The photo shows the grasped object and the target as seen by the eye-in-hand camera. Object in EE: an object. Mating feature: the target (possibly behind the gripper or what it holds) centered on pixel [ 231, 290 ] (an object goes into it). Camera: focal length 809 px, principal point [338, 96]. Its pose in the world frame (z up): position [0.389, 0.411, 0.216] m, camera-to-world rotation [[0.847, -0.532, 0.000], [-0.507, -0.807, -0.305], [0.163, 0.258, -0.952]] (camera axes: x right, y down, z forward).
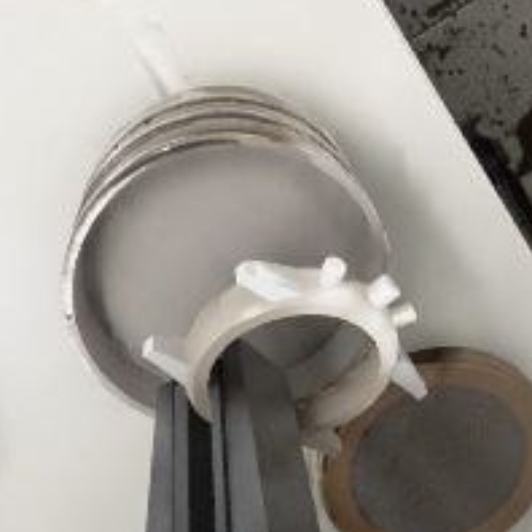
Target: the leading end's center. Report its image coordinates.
[289, 338]
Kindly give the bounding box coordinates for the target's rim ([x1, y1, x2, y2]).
[71, 143, 381, 423]
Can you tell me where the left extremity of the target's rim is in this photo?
[73, 316]
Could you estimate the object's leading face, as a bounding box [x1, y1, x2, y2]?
[185, 263, 388, 405]
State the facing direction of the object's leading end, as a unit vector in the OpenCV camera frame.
[-0.19, -0.53, 0.83]
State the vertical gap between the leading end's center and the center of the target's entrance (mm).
15.7
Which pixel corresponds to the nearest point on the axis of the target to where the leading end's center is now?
[234, 330]
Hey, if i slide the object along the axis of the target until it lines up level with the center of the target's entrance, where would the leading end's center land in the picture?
[281, 298]
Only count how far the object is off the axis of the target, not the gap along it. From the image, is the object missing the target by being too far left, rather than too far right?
No
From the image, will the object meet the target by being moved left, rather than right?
Yes
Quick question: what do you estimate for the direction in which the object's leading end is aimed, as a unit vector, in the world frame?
[0.12, 0.27, -0.95]
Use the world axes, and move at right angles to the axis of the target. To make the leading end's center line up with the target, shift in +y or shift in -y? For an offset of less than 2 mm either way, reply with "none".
+y
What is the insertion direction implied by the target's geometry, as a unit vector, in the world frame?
[0.00, 0.00, -1.00]
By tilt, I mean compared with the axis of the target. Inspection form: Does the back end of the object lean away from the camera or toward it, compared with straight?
The back end leans 17° away from the camera.
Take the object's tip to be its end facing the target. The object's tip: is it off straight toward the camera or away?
Toward, by 17°.
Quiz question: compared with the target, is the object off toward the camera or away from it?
Away from it
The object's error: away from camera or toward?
Away from the camera.
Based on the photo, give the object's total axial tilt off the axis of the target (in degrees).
17
